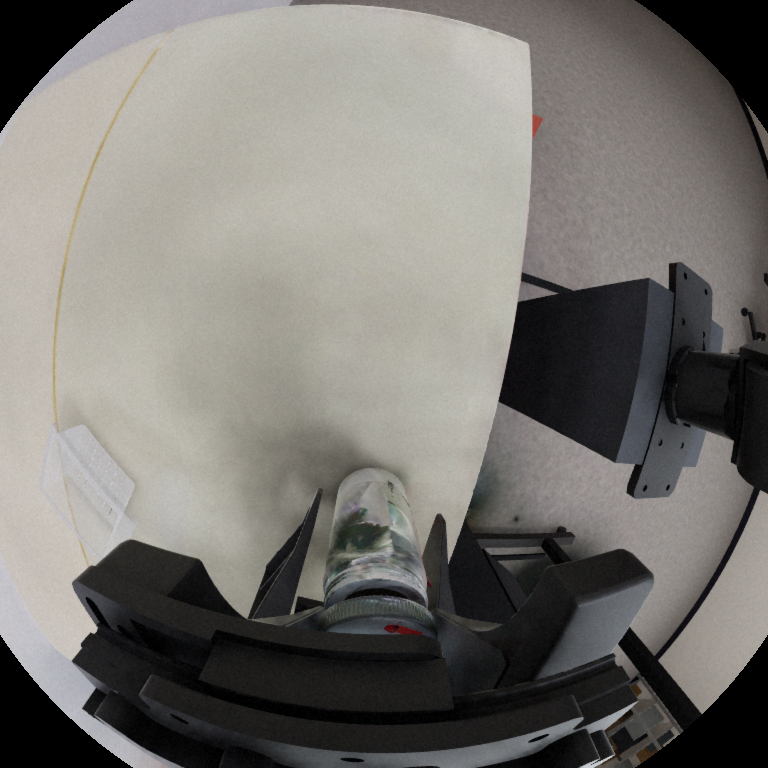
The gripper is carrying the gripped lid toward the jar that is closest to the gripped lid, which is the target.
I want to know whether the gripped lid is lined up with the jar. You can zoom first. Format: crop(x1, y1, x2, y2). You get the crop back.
crop(260, 490, 470, 700)
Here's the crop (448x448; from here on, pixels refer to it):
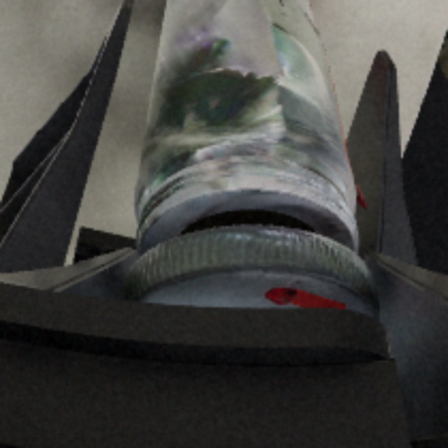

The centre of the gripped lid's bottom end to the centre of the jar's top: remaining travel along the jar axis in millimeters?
3.0 mm

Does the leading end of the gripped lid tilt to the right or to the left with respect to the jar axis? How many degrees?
0 degrees

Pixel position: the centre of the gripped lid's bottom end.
x=248, y=298

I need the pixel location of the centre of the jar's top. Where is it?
x=247, y=261

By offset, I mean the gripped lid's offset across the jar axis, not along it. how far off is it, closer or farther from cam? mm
farther, 9.5 mm

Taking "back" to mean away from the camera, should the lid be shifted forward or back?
forward

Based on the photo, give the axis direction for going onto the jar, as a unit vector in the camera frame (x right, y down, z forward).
[-0.05, -0.14, 0.99]

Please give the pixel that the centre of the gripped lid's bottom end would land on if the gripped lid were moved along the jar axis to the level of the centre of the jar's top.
x=248, y=288

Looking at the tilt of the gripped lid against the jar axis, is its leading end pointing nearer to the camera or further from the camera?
nearer

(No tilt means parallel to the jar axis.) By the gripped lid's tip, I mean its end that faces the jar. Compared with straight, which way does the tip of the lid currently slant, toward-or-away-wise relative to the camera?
Toward the camera

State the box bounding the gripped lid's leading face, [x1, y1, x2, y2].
[123, 222, 373, 356]
